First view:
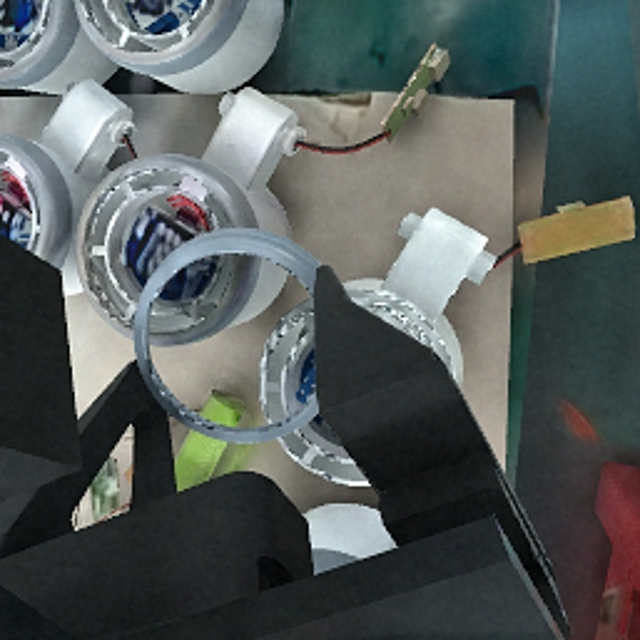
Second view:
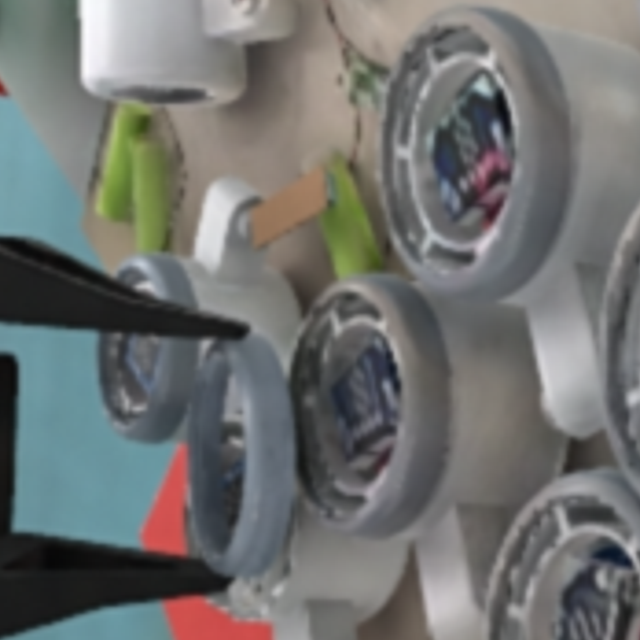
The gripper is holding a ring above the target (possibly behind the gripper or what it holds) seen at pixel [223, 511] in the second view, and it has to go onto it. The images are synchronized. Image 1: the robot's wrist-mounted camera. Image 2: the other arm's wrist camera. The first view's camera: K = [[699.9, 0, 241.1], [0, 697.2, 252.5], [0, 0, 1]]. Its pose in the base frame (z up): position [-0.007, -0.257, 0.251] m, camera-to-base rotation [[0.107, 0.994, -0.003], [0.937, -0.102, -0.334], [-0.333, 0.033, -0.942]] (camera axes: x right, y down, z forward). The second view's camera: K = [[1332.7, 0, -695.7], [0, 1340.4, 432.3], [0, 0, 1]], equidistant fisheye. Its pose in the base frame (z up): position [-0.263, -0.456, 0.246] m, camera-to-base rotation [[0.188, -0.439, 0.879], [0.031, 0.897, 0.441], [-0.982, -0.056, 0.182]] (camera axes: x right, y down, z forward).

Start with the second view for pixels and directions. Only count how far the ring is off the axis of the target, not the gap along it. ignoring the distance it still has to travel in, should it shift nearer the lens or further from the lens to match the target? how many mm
further from the lens, 29.8 mm
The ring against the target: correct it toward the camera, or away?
away
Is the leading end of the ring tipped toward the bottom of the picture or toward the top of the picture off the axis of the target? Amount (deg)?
up, 3°
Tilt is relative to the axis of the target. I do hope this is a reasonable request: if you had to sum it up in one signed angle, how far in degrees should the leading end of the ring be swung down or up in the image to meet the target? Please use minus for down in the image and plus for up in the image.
-3°
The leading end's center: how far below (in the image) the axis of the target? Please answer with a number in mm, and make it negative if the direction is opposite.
-14.7
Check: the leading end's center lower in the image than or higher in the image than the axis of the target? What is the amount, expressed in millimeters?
higher, 14.7 mm
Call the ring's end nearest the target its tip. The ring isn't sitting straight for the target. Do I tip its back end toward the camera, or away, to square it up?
Toward
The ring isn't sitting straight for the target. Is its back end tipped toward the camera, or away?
Away
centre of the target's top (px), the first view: [348, 393]
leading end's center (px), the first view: [242, 332]
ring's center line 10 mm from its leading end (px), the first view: [235, 342]
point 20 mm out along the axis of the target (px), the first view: [333, 411]
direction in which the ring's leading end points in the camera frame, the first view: [0.19, -0.16, 0.97]
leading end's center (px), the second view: [255, 455]
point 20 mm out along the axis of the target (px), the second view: [162, 508]
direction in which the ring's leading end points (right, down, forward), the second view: [0.93, 0.00, -0.36]
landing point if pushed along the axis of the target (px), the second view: [280, 457]
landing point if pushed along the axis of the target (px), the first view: [251, 329]
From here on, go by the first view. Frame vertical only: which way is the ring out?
Toward the top
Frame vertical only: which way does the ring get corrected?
Toward the bottom
